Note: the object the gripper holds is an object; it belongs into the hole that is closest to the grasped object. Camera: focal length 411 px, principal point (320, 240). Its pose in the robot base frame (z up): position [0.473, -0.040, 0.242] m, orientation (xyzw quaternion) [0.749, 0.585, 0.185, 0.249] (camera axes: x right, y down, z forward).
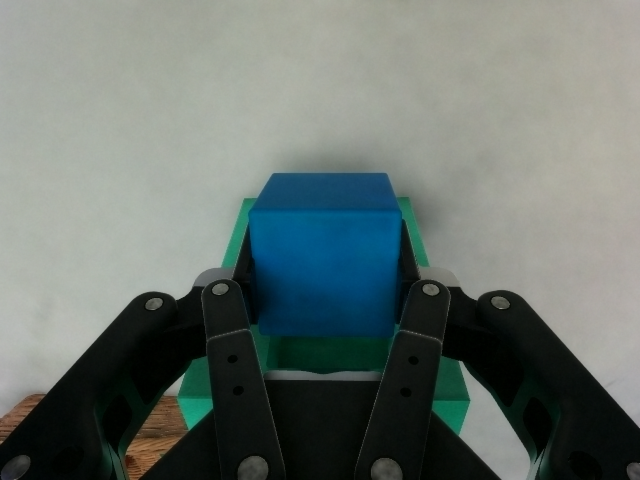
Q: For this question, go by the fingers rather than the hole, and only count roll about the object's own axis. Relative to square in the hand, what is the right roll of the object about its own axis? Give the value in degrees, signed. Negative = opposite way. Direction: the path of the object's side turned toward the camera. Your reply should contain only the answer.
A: -1
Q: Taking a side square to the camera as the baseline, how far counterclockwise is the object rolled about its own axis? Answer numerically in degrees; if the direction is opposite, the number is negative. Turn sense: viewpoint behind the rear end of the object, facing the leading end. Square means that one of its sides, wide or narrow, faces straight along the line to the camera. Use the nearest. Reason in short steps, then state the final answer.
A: Across its leading end, its midline runs from (269, 301) to (387, 302)
Square to the camera, that would run from (269, 302) to (387, 301)
So it's rolled about 2° clockwise
Answer: -2
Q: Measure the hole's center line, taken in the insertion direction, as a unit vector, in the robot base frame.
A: [0.97, -0.23, 0.00]
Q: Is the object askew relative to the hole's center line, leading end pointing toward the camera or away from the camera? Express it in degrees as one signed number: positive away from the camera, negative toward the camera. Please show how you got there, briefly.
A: Leading end at (328, 302)
30 mm back along its center line: (327, 236)
If it were straight, that would be at (327, 245)
The difference has a component of 9.8 px away from the camera
At about 1.53 px/mm, that's 9.8 / 1.53 = 6.4 mm
Its rear end leans asin(6.4 / 30) = 12° that way, so its leading end points toward the camera
Answer: -12
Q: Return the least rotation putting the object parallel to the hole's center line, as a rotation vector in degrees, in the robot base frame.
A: [3, 12, 0]
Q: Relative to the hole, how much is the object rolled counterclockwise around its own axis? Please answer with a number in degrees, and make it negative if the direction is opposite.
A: -2
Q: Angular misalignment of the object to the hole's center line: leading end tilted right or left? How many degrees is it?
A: 0 deg
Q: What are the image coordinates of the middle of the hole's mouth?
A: (333, 317)
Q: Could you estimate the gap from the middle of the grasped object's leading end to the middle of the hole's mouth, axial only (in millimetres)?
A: 9.3 mm
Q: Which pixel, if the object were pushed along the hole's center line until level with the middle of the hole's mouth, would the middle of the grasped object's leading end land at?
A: (328, 317)
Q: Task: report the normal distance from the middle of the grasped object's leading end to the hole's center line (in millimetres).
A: 2.4 mm
